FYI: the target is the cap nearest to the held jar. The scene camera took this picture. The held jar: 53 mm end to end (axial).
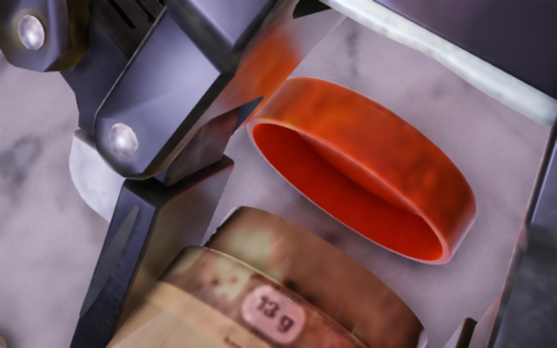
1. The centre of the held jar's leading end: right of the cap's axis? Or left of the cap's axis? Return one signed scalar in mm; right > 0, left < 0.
5.5
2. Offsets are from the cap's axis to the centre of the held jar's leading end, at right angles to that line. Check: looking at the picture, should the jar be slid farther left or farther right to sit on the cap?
Farther left
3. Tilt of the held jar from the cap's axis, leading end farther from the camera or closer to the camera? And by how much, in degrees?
Farther, 6.8°
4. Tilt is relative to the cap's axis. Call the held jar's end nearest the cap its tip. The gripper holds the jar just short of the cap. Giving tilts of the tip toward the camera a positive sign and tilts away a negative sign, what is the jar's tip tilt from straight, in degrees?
-6.8°
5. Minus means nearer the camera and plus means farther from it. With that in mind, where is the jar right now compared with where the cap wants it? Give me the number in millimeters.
-1.8 mm
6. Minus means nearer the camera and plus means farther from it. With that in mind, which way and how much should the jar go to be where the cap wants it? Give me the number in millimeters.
+1.8 mm
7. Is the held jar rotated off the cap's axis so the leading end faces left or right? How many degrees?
Left, 0.3°
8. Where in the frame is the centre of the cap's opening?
(343, 194)
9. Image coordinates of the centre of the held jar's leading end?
(323, 279)
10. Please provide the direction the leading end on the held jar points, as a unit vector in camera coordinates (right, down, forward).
[0.56, -0.76, 0.33]
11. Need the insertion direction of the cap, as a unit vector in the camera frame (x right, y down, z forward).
[0.57, -0.79, 0.22]
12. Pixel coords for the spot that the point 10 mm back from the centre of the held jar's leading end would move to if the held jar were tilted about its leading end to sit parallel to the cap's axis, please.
(289, 328)
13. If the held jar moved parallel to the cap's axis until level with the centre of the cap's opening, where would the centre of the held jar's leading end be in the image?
(370, 209)
